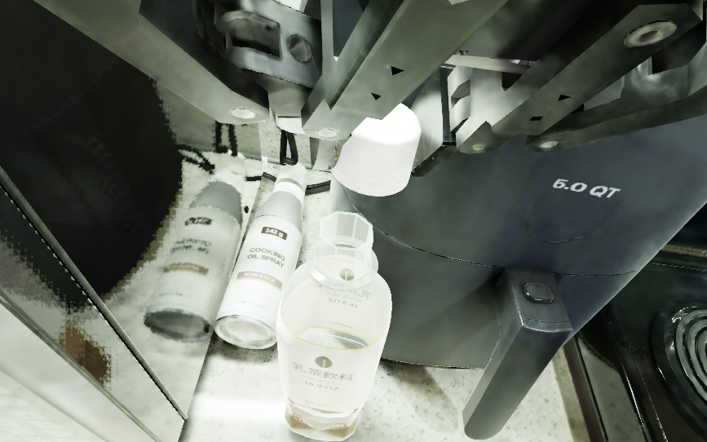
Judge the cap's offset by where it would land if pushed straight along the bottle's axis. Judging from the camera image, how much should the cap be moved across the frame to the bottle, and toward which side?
5.4 mm toward the left
